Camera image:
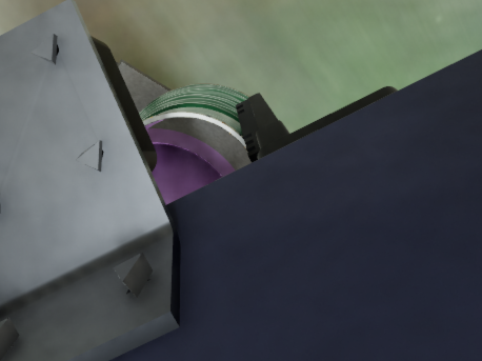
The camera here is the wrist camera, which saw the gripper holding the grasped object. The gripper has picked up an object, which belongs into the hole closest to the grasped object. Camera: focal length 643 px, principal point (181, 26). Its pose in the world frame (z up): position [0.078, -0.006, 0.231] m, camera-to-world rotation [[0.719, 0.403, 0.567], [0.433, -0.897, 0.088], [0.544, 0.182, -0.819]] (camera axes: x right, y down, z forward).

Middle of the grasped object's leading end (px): (205, 172)
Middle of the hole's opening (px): (153, 232)
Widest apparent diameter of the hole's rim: 186 px
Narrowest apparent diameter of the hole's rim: 176 px
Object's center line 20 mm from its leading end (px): (198, 181)
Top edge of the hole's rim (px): (154, 142)
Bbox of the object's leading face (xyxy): [118, 84, 294, 264]
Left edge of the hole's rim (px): (65, 232)
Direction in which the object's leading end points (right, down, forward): [0.14, 0.10, 0.99]
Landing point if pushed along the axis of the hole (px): (204, 172)
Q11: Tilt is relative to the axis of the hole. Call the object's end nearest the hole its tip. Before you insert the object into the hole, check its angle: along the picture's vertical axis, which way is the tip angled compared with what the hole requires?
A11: Up
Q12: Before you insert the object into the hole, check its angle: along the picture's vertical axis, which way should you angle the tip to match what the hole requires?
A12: Down
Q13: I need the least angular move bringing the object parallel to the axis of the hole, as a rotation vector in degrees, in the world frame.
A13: [-6, 3, -5]
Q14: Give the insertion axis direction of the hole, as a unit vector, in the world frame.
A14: [0.66, -0.09, -0.75]
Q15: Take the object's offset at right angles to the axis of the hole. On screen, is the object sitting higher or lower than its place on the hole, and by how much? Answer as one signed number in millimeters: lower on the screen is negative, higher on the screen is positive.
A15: +19.9 mm
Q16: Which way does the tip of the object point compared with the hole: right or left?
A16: Right
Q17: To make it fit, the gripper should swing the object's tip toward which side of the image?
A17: Left
